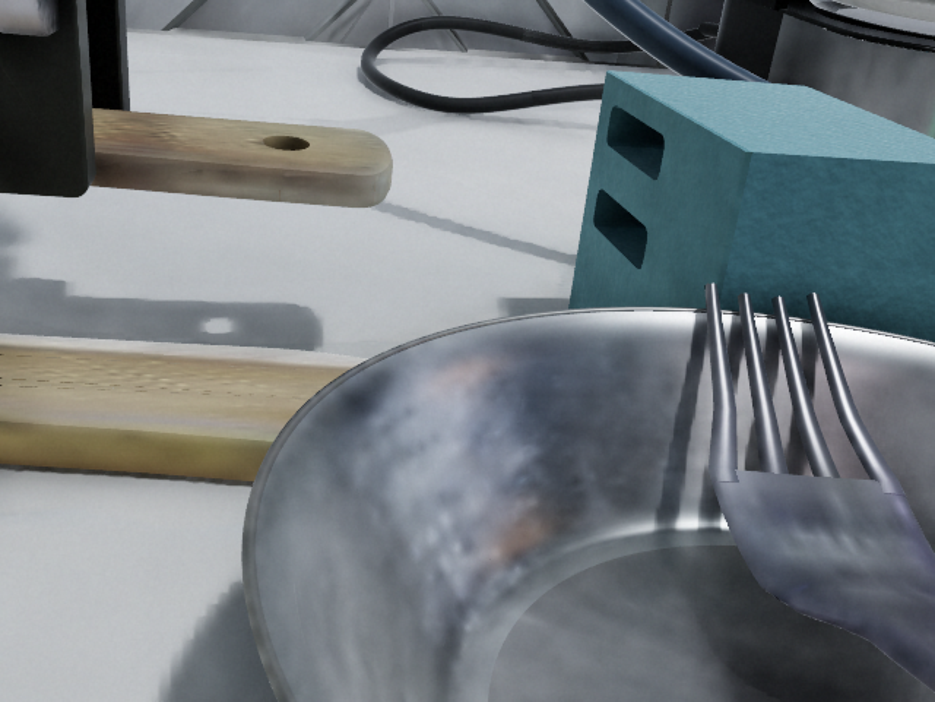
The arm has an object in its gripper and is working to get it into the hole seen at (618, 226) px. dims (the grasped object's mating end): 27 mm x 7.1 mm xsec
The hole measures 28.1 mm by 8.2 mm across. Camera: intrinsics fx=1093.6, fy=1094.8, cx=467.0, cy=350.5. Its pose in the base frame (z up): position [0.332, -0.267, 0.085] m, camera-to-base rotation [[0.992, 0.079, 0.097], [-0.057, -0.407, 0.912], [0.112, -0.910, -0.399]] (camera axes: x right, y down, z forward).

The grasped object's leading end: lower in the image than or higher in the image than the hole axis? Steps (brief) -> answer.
Leading end at (392, 169), hole at (618, 226)
Gap along the axis ≈ 44.4 mm
Pushed straight in, it lands at (620, 181)
Its miss has a component of 45.5 px up in the image
Scale that way ≈ 5.27 px/mm
Offset = 45.5 / 5.27 = 8.6 mm
=> Higher
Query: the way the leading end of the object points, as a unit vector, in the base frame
[1.00, 0.07, 0.01]
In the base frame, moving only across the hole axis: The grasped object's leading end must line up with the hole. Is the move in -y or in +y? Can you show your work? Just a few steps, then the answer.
Move down in the image ≈ 8.6 mm, along [0.04, -0.27, -0.96]
Move away from the camera ≈ -0.7 mm, along [-0.15, 0.95, -0.28]
y: 8.6 × -0.27 + -0.7 × 0.95 = -3.0 mm
=> -y
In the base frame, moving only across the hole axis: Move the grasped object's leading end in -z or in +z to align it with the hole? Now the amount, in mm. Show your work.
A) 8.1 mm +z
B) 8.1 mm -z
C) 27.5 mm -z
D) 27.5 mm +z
Move down in the image ≈ 8.6 mm, along [0.04, -0.27, -0.96]
Move away from the camera ≈ -0.7 mm, along [-0.15, 0.95, -0.28]
z: 8.6 × -0.96 + -0.7 × -0.28 = -8.1 mm
=> B
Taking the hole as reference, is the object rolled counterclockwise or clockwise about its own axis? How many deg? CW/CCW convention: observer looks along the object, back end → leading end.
4° clockwise
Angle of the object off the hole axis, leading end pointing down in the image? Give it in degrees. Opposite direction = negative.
+1
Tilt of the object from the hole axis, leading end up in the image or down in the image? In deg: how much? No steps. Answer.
1° down
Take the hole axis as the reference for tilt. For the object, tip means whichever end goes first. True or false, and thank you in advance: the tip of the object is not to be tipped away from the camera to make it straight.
False
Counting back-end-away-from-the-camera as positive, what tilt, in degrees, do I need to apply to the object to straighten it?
-5 degrees
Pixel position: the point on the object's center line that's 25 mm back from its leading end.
(252, 159)
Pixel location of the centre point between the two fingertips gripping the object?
(46, 158)
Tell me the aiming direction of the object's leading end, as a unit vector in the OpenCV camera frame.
[0.99, 0.04, 0.16]
